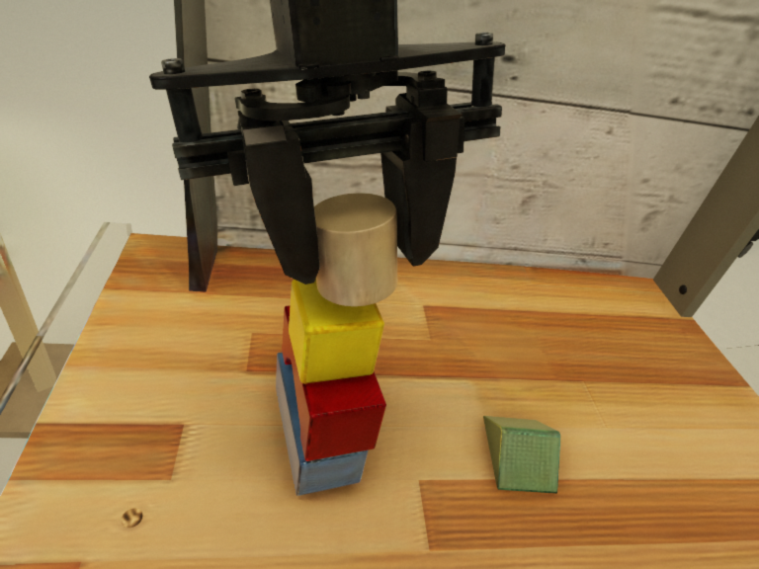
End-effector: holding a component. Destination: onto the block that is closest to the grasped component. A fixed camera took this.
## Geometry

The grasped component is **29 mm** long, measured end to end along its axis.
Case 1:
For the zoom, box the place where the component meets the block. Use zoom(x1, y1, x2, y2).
zoom(250, 140, 510, 400)
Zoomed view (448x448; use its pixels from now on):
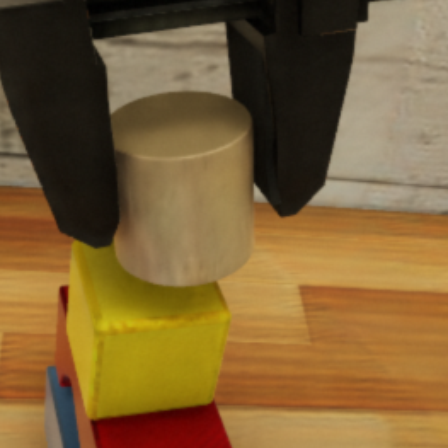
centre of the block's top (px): [149, 273]
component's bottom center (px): [185, 247]
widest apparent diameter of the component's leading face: 139 px
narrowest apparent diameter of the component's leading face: 76 px
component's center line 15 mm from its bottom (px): [181, 184]
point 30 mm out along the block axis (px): [164, 158]
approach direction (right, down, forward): [-0.15, 0.76, 0.64]
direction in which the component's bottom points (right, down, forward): [0.03, 0.83, 0.55]
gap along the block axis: 7.3 mm
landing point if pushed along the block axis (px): [181, 272]

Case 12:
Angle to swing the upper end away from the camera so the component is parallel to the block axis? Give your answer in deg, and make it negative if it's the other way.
-6

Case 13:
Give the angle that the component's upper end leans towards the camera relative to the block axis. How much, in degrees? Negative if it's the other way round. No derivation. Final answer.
-6

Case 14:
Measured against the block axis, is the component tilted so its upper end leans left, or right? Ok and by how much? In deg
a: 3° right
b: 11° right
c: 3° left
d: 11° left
d
